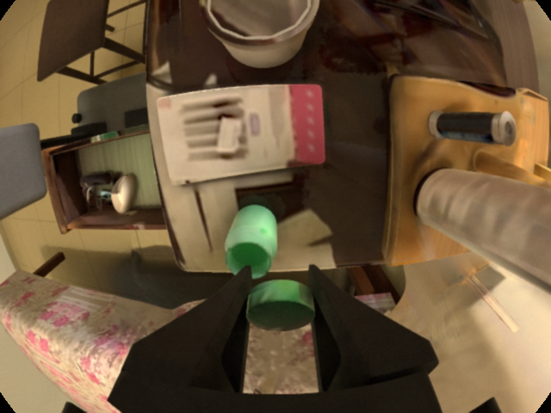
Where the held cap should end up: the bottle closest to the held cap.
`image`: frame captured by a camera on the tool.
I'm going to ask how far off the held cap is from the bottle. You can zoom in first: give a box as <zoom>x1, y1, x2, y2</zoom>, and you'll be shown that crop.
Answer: <zoom>160, 160, 360, 360</zoom>
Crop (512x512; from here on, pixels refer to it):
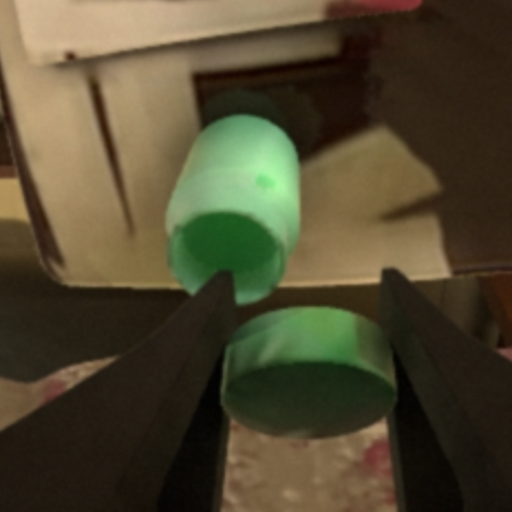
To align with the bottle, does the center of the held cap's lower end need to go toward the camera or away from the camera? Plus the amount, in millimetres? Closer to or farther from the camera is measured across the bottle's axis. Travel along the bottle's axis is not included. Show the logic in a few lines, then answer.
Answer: Leading end at (308, 353), bottle at (225, 260)
Gap along the axis ≈ 20.3 mm
Pushed straight on, it lands at (306, 287)
Its miss has a component of 20.2 px away from the camera
Scale that way ≈ 3.95 px/mm
Offset = 20.2 / 3.95 = 5.1 mm
So: Toward, 5.1 mm
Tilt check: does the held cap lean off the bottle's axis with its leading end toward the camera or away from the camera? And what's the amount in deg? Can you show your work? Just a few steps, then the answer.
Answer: If it were straight, the held cap would be seen about 43° from end-on
It's seen about 58° from end-on
Its back end leans 58 - 43 = 15° away from the camera, so its leading end points toward the camera
So: Toward, 15 deg
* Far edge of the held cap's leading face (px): (300, 392)
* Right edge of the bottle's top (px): (287, 265)
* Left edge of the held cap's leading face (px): (225, 348)
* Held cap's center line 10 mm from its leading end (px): (309, 401)
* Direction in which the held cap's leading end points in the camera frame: [0.00, -0.57, 0.82]
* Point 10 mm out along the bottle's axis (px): (220, 289)
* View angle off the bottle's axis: 35 deg
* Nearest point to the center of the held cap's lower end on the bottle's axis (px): (213, 324)
